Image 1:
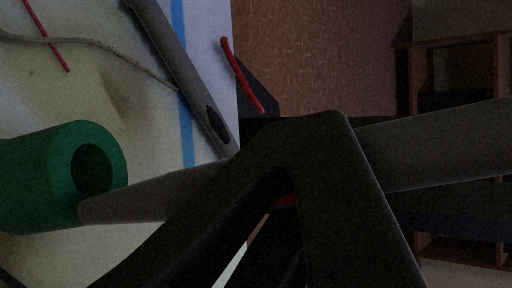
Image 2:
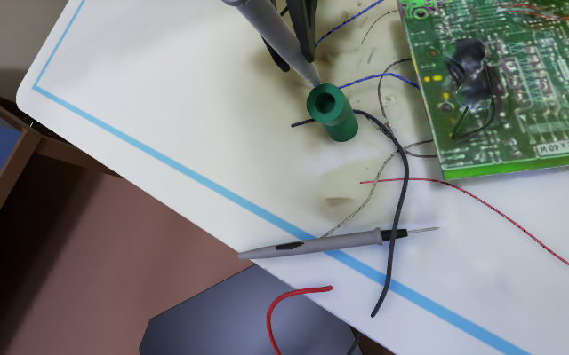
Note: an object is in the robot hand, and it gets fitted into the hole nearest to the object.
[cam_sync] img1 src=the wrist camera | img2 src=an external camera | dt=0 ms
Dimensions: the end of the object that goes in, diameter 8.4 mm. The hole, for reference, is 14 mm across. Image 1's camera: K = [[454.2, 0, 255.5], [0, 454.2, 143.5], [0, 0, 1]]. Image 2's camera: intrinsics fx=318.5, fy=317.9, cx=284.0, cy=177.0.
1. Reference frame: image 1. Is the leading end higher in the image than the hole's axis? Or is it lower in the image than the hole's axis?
Lower
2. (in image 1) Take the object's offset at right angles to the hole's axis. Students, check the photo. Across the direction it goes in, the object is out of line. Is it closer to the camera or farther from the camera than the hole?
Closer
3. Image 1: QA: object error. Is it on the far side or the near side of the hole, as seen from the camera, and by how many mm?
Near side, 10.5 mm
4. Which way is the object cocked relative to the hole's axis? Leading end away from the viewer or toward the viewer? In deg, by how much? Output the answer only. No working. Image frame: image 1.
Away, 3 degrees
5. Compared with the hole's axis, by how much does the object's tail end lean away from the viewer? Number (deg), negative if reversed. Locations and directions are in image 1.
-3
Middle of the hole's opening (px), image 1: (92, 170)
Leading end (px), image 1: (86, 212)
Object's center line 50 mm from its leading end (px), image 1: (290, 176)
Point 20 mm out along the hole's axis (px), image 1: (157, 156)
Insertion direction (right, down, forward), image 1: [-0.90, 0.19, 0.40]
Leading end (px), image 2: (316, 81)
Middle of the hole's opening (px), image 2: (324, 103)
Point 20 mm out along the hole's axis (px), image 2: (317, 98)
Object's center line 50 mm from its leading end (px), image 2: (295, 56)
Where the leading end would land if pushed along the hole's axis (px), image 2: (318, 83)
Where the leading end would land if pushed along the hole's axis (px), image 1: (66, 216)
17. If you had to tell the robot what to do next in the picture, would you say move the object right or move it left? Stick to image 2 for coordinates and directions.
I'd say move it right.
